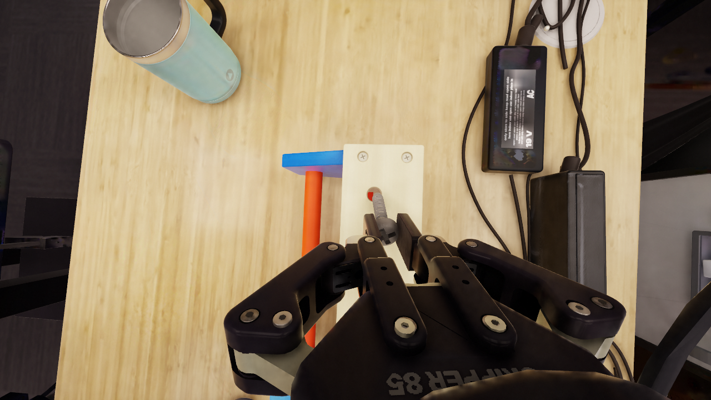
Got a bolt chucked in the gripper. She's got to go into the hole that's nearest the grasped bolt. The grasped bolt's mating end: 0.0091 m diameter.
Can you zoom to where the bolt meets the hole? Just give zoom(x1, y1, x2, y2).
zoom(310, 140, 410, 240)
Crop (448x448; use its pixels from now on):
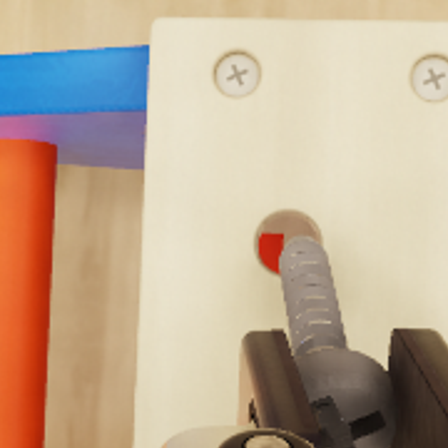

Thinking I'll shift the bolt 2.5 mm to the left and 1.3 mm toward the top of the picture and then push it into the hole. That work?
Not yet. Tilt the bolt's rear end 6° to the left and 37° toward the top of the picture, pivoting on its leading end. Then make that move, and slide it straight in.

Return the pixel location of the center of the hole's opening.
[288, 243]

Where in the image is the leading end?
[300, 247]

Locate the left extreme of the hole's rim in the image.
[255, 243]

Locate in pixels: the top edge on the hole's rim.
[287, 211]

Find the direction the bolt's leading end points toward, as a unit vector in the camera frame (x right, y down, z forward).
[-0.03, -0.56, 0.82]

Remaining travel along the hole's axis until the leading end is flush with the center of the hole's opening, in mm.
Can't tell exactly from nearly end-on: about 0 to 10 mm. A look from the side would settle it.

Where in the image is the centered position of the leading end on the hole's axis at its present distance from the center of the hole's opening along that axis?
[287, 240]

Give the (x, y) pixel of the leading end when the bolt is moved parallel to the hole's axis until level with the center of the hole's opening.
[301, 250]

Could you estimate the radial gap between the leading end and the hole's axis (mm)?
2.8
